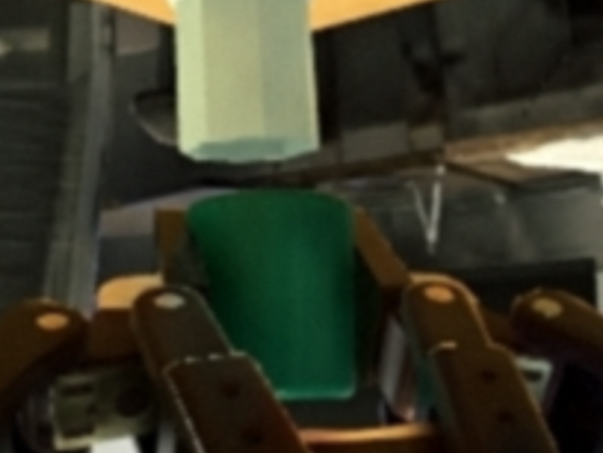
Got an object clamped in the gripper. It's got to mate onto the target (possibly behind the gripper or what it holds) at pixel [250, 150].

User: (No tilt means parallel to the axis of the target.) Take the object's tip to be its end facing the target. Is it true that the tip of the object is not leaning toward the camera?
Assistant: Yes
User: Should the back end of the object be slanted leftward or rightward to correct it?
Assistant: It should be slanted rightward.
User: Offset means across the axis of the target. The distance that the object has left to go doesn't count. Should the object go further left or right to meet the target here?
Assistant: left
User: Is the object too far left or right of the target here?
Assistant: right
